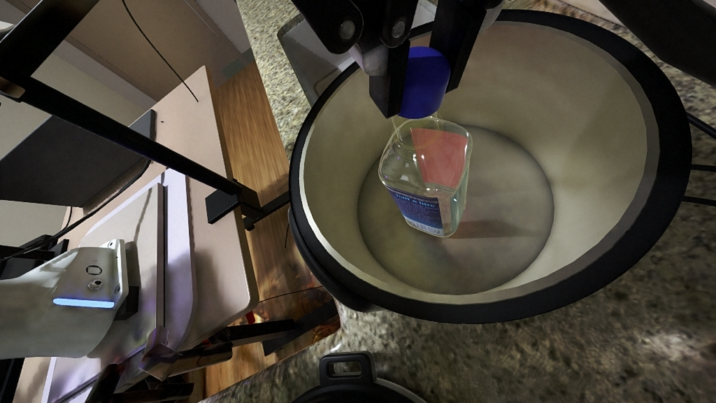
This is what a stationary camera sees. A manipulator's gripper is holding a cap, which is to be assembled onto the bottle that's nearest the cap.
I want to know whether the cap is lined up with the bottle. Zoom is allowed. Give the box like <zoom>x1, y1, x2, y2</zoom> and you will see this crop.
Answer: <zoom>350, 50, 460, 160</zoom>
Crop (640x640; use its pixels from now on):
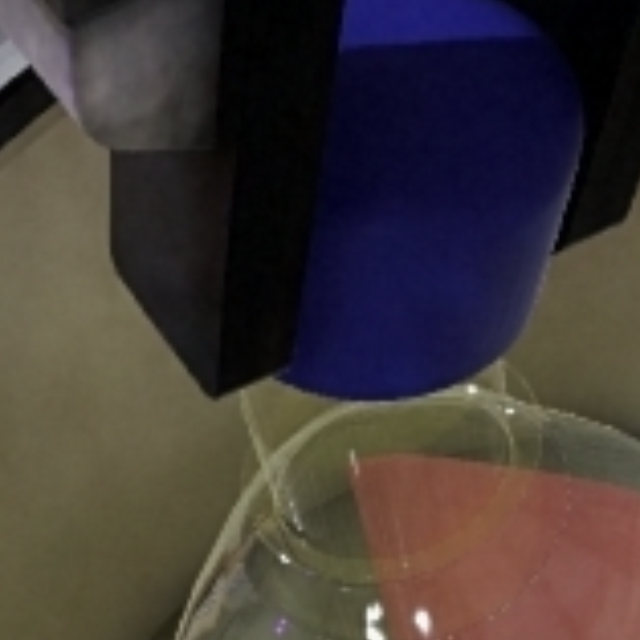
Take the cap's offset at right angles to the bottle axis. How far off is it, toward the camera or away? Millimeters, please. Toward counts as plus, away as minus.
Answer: -3.8 mm
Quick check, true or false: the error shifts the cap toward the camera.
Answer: False
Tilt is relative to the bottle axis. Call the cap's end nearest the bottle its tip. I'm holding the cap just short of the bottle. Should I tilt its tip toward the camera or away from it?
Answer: Toward the camera.
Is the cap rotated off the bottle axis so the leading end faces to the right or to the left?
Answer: Left
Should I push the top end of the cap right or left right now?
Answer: Left
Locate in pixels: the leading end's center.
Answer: [368, 275]
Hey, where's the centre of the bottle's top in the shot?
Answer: [365, 362]
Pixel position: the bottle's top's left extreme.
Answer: [239, 402]
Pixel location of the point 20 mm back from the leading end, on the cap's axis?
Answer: [403, 82]
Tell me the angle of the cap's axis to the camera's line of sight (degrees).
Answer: 46 degrees
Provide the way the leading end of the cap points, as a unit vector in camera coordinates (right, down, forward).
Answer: [0.09, 0.37, 0.92]
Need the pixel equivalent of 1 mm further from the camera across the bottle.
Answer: 7.6
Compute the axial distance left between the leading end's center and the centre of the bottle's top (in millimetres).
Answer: 7.0 mm
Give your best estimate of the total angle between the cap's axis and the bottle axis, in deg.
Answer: 16 degrees
